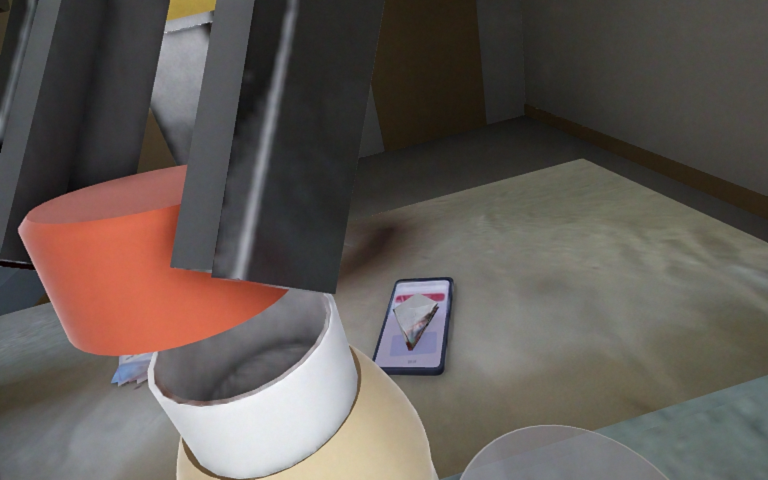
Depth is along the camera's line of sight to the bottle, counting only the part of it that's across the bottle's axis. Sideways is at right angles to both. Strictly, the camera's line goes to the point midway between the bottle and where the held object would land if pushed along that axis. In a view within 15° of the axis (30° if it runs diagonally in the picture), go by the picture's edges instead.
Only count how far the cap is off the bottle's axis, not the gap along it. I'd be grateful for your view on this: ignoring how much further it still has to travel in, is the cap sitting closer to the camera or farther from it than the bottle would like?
farther
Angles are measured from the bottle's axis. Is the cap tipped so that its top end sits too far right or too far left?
right
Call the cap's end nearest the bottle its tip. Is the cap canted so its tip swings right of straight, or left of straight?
Left
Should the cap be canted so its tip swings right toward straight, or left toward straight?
Right
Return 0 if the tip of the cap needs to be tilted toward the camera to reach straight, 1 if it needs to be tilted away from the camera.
1
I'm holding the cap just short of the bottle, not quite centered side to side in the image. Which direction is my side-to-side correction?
Rightward.
